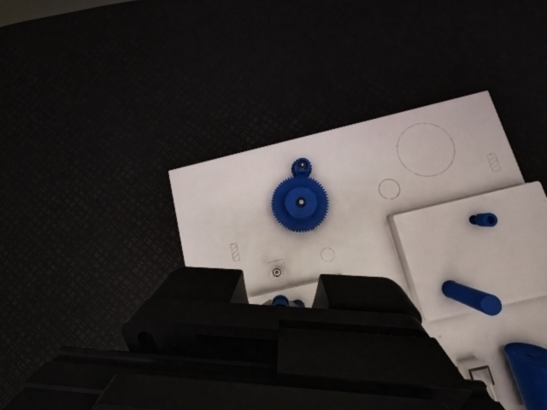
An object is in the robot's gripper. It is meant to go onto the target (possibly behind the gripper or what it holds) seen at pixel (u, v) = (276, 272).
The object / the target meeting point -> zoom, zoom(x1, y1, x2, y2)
zoom(230, 260, 330, 360)
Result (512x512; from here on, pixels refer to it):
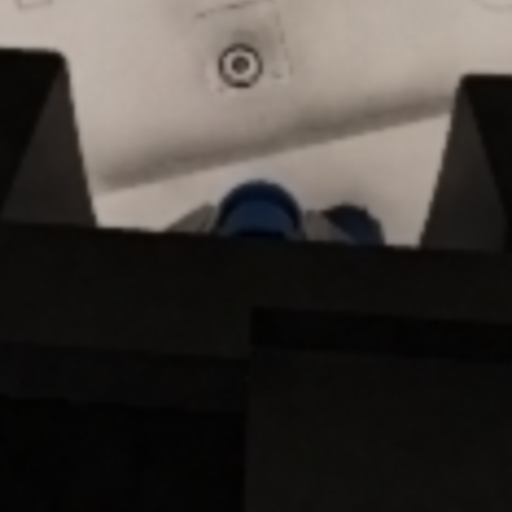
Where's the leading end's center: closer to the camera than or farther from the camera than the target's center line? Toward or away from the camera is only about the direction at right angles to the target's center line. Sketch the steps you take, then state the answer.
Leading end at (259, 225), target at (240, 67)
Gap along the axis ≈ 32.8 mm
Pushed straight on, it lands at (261, 154)
Its miss has a component of 85.0 px farther from the camera
Scale that way ≈ 5.26 px/mm
Offset = 85.0 / 5.26 = 16.2 mm
Final answer: Farther
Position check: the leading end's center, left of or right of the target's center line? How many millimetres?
Right, 5.5 mm
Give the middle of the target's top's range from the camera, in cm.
20.1 cm
